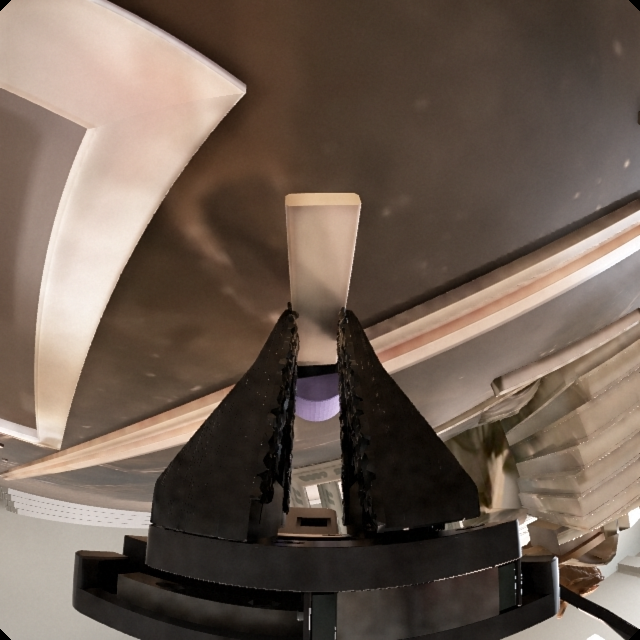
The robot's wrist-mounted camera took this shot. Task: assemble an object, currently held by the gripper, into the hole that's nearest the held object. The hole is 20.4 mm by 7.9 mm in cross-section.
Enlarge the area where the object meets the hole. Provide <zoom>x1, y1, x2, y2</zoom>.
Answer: <zoom>220, 260, 380, 420</zoom>
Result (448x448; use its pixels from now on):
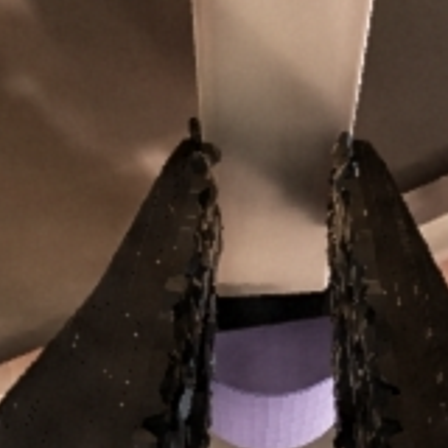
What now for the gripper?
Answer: Roll the object 5.7 degrees anticlockwise, as seen from its back end. Then slide it straight in.
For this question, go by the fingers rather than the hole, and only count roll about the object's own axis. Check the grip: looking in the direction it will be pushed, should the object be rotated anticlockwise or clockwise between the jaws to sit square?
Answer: It should be rotated clockwise between the jaws.
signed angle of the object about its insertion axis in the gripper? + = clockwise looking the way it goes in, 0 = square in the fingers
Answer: -4.9°
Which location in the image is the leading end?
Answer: (269, 278)
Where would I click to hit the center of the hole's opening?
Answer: (271, 301)
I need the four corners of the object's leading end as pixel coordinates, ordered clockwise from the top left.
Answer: (212, 265), (324, 259), (328, 290), (213, 296)
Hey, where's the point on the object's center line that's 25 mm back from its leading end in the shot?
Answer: (273, 190)
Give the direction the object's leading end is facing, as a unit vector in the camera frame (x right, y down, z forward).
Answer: [-0.03, 0.58, 0.82]
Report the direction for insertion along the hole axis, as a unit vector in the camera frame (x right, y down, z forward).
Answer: [-0.03, 0.58, 0.81]
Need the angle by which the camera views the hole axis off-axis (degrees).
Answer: 26.6
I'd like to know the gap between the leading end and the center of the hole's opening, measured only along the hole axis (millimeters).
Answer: 8.0
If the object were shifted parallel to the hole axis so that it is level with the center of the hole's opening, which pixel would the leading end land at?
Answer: (269, 300)
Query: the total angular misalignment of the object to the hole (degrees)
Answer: 0.2
